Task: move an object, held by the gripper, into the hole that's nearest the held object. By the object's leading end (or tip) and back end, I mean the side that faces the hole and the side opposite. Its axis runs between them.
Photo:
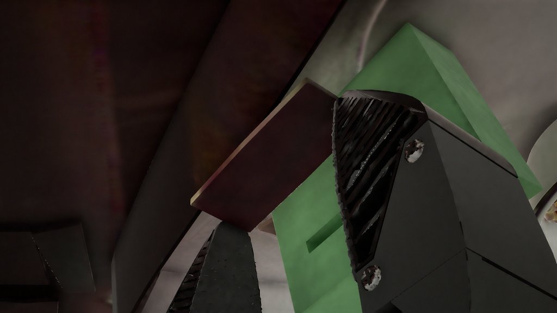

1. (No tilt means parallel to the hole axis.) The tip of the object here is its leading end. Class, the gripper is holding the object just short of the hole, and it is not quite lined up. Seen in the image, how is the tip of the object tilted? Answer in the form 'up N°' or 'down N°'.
down 7°
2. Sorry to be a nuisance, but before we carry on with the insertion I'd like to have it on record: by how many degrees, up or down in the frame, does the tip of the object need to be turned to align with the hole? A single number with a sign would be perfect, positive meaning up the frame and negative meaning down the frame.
+7°
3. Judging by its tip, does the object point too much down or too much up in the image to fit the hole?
down
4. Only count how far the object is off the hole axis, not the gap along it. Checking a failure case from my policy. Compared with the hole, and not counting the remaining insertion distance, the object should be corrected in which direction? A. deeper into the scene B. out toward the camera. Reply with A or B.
A
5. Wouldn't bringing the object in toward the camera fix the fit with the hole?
No
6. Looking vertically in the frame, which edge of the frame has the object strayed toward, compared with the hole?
The bottom edge
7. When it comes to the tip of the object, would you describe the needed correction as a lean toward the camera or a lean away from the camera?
Away
